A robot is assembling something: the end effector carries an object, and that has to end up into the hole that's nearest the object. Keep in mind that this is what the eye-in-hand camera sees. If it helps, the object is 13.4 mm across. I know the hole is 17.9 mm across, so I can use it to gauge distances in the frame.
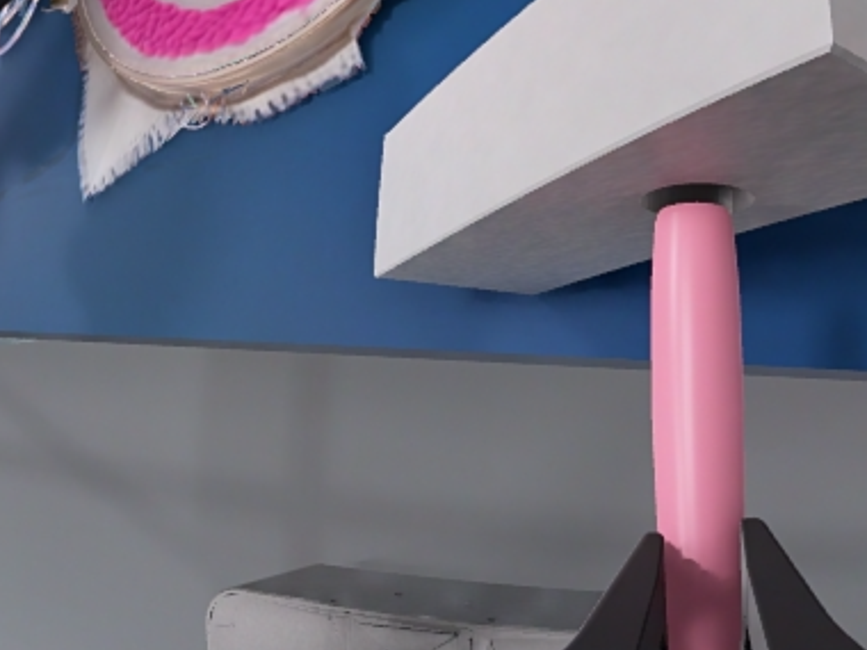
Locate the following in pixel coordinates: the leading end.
(693, 212)

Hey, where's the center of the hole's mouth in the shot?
(697, 201)

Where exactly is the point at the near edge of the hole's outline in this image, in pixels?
(696, 182)

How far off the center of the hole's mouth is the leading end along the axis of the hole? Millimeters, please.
3.2 mm

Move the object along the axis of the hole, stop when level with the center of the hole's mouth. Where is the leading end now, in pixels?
(693, 192)

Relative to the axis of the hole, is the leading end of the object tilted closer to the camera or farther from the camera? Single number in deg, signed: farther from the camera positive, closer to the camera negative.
-1

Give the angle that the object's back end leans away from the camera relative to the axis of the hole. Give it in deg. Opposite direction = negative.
1

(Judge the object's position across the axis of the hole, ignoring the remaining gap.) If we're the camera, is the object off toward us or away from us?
toward us

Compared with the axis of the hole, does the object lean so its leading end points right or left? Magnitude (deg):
0°

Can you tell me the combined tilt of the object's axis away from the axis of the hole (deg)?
1°
